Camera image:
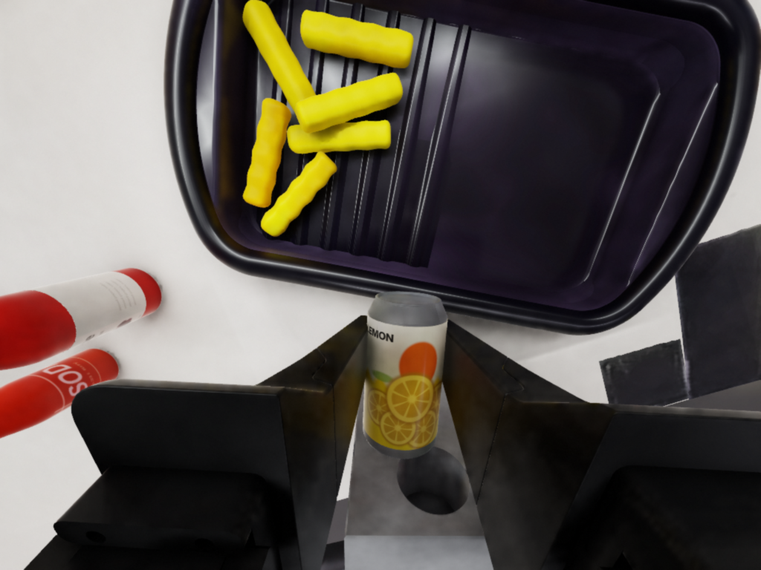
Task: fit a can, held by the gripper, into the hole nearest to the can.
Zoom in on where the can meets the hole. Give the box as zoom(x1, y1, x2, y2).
zoom(210, 170, 610, 570)
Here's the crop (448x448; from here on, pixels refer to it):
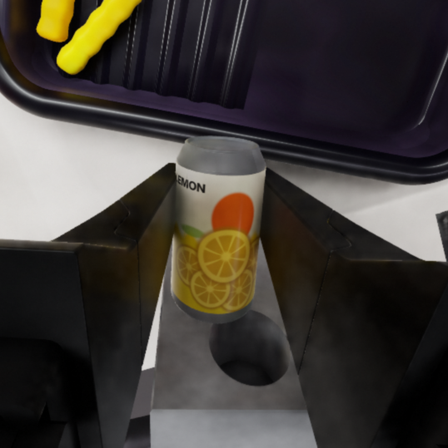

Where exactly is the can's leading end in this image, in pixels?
(211, 292)

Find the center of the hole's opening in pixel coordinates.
(248, 342)

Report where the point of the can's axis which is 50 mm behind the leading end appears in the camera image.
(221, 150)

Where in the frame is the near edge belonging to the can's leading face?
(206, 324)

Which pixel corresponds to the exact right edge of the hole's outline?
(290, 350)

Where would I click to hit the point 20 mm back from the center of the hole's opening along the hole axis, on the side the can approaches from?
(252, 297)

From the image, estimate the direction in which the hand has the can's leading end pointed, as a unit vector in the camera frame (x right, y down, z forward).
[-0.05, 0.99, 0.15]

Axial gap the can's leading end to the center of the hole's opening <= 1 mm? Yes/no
No

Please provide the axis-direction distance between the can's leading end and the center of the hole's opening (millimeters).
22.3 mm

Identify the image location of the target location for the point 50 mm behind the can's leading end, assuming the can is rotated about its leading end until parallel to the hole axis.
(218, 155)

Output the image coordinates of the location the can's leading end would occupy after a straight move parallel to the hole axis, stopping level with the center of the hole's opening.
(209, 343)

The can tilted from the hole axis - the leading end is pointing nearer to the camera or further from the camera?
Nearer

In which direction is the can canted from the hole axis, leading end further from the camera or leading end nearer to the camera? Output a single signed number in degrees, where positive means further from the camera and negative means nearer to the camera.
-6.7

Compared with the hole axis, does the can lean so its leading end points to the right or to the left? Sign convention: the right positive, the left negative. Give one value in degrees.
-0.4

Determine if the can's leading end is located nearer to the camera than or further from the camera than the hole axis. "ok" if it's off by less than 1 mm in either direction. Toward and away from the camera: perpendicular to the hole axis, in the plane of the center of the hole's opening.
Nearer
